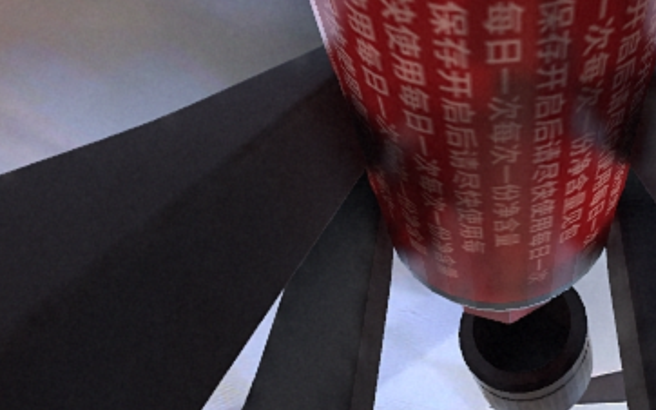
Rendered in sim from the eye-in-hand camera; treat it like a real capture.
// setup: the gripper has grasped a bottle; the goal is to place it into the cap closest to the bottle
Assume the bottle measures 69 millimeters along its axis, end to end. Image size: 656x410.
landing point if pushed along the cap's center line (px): (522, 324)
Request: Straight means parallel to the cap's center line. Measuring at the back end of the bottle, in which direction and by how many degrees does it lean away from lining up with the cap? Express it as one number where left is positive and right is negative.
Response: -7°
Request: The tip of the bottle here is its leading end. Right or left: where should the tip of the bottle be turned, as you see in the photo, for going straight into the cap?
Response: right
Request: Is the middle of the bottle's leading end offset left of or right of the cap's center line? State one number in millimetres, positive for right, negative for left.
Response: 0
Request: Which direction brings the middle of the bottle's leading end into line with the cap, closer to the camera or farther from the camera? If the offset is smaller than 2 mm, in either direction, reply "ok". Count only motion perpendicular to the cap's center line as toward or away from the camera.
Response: ok
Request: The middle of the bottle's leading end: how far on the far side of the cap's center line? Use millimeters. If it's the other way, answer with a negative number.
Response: 0
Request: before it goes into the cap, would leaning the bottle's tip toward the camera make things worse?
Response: no
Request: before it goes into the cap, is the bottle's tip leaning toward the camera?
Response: no
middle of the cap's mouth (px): (521, 322)
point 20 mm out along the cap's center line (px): (499, 256)
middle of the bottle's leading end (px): (503, 265)
